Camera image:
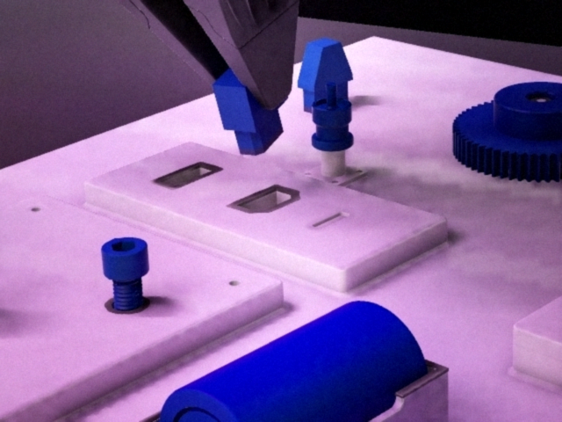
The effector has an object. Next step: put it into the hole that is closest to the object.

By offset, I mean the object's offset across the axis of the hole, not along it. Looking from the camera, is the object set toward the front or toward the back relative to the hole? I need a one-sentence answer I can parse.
It is set toward the back.
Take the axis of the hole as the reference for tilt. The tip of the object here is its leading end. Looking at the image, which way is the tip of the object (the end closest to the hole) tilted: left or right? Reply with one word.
right
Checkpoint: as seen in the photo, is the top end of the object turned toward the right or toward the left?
left
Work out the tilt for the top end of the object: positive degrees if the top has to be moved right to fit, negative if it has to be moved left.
+10.2°
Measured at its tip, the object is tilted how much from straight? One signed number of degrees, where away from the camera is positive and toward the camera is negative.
+9.9°
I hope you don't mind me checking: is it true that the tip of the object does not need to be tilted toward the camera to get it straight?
No
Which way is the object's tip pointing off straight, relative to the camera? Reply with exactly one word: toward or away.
away
